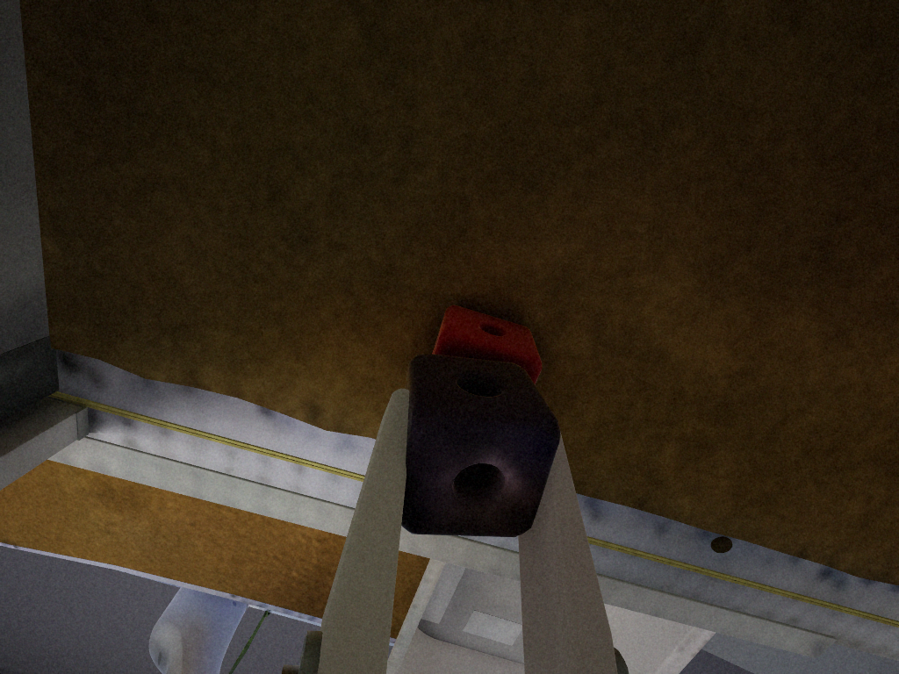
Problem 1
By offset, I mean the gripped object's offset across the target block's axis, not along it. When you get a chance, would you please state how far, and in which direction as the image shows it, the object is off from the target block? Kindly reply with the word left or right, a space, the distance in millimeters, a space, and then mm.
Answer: left 5.4 mm
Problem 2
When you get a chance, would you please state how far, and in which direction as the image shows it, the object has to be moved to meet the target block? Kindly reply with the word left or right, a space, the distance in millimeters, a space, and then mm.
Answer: right 5.4 mm
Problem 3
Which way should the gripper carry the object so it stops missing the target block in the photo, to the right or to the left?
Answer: It should carry it to the right.
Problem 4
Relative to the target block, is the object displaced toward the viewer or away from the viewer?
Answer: Away from the viewer
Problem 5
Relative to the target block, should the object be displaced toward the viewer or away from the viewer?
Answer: Toward the viewer
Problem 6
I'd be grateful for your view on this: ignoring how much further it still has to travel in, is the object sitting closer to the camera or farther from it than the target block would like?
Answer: farther
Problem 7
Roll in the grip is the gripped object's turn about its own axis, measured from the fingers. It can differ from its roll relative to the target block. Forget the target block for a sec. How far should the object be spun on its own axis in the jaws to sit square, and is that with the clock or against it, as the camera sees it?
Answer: 5 degrees with the clock
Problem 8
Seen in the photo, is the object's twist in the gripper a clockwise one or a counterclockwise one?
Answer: It's a counterclockwise twist.
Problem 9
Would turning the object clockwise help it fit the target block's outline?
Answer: Yes.
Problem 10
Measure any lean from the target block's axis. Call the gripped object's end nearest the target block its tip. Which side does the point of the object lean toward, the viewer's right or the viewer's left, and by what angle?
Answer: The viewer's left, 11°
